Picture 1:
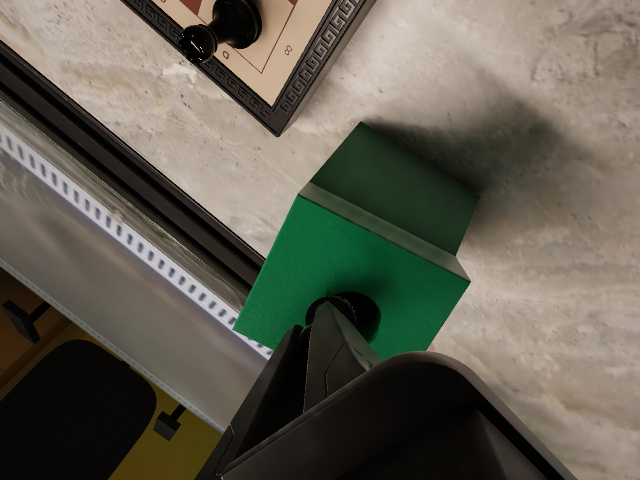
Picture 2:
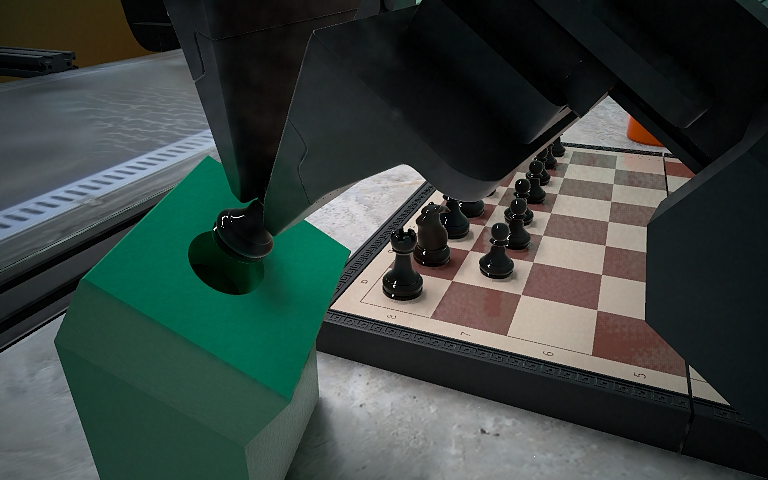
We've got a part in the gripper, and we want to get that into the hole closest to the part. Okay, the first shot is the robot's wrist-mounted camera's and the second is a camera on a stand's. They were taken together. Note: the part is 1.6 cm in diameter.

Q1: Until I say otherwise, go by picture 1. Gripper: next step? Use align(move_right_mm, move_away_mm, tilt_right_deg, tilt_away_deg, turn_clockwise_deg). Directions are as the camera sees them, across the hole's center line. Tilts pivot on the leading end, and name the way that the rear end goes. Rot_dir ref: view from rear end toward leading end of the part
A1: align(5.2, 1.1, 11, 8, 0)
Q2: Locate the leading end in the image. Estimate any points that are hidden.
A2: (333, 318)
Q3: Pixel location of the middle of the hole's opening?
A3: (350, 320)
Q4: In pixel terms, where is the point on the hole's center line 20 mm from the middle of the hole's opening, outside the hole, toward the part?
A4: (347, 353)
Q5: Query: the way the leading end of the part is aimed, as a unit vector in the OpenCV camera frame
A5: [0.28, -0.11, 0.95]
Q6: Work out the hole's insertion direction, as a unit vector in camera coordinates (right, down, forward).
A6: [0.11, -0.27, 0.96]
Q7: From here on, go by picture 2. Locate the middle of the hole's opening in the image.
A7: (227, 261)
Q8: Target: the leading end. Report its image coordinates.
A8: (236, 243)
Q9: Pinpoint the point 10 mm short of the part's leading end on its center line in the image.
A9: (258, 216)
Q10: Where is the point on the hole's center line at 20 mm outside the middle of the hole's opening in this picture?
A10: (261, 211)
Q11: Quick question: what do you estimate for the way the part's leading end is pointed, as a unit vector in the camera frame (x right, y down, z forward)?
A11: [-0.63, 0.69, 0.35]
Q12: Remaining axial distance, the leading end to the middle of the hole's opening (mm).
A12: 1.9 mm
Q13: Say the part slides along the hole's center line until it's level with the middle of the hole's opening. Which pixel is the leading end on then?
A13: (233, 248)
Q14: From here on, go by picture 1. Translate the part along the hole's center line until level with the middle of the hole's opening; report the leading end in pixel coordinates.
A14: (334, 315)
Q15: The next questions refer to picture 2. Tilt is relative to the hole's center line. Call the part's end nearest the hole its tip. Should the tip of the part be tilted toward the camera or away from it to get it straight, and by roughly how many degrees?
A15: Away from the camera, 13°
